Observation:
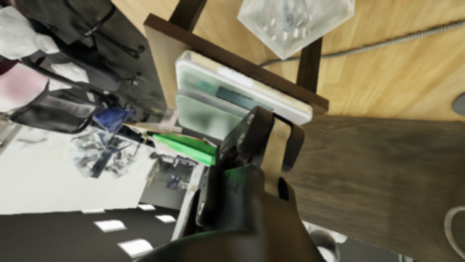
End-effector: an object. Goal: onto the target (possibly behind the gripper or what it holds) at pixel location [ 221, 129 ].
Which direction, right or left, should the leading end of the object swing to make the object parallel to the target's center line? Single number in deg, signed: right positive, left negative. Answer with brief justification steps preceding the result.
Leading end at (213, 153)
10 mm back along its center line: (210, 158)
If it were straight, that would be at (211, 159)
The difference has a component of 0.7 px left
At about 0.63 px/mm, that's 0.7 / 0.63 = 1.1 mm
Its rear end leans asin(1.1 / 10) = 6° that way, so its leading end points right
=> -6
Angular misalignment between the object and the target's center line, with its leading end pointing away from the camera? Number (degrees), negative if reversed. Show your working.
If it were straight, the object would be seen about 83° from end-on
It's seen about 83° from end-on
Its rear end leans 83 - 83 = 0°
=> 0
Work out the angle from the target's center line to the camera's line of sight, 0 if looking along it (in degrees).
73°
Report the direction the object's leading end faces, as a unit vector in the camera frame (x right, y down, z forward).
[0.37, -0.88, 0.31]
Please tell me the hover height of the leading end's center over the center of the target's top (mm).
43.0 mm
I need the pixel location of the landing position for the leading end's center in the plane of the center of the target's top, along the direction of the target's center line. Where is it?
(221, 128)
